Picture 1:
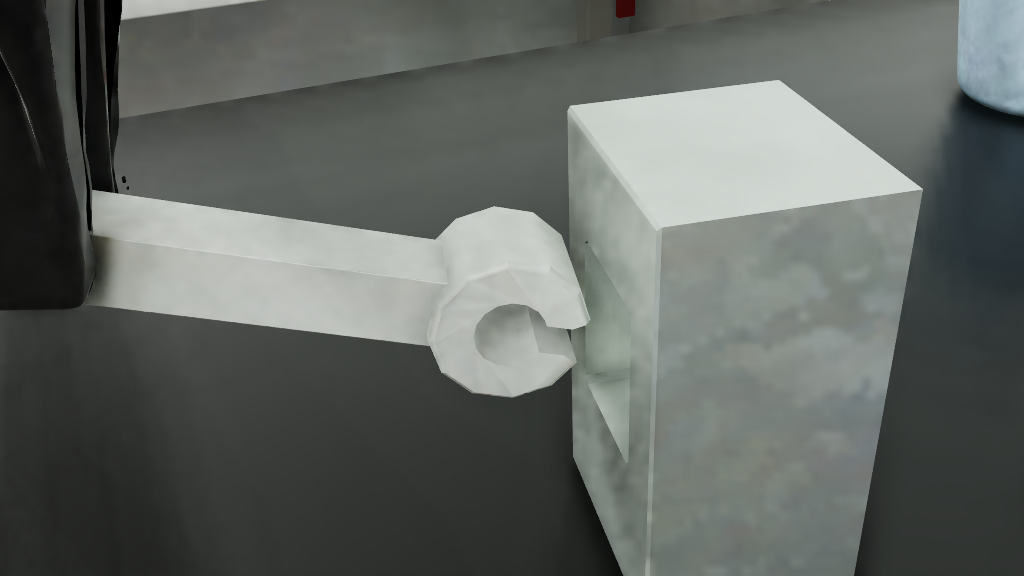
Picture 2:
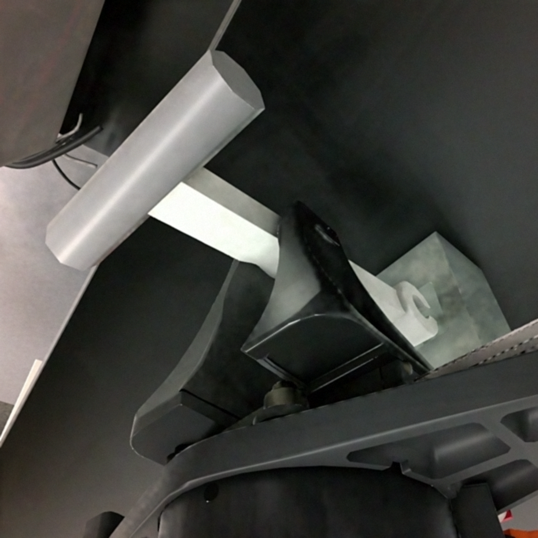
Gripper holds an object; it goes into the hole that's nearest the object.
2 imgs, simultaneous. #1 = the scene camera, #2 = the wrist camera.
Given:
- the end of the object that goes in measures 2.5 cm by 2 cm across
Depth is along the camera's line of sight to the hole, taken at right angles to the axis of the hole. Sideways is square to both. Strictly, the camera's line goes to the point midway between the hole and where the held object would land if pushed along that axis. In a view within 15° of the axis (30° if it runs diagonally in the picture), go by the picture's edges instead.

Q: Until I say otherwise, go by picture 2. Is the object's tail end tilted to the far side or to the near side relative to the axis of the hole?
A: near side
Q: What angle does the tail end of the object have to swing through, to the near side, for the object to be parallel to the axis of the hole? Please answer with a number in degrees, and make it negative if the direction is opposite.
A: -16
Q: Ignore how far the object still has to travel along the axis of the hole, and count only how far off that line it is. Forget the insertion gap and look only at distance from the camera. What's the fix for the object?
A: Move it away from the camera.
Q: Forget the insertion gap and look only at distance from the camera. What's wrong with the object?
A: Too close to the camera.
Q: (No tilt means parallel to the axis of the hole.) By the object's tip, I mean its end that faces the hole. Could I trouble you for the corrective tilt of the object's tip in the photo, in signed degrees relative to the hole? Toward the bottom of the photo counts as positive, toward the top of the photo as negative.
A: +3°
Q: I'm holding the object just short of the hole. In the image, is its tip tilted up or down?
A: Up
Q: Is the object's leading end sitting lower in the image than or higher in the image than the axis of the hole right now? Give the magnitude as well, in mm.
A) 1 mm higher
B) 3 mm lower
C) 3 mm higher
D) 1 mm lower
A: B
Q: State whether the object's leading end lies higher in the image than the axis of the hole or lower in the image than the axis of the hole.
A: lower
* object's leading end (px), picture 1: [573, 311]
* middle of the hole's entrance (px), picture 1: [606, 350]
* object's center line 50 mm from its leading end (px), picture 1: [267, 270]
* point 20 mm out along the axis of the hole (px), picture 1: [491, 369]
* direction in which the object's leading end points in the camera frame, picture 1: [0.97, 0.13, 0.23]
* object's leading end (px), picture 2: [414, 326]
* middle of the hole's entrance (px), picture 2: [416, 319]
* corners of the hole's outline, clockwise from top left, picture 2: [388, 310], [431, 280], [448, 329], [400, 359]
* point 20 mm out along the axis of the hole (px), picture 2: [386, 298]
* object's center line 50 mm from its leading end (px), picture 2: [348, 288]
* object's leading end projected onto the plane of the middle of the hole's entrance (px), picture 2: [422, 331]
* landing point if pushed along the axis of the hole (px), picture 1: [604, 306]
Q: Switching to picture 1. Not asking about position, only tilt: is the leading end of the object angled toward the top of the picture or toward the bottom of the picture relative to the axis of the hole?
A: down
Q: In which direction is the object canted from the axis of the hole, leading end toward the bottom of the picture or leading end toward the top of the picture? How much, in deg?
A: down, 16 deg
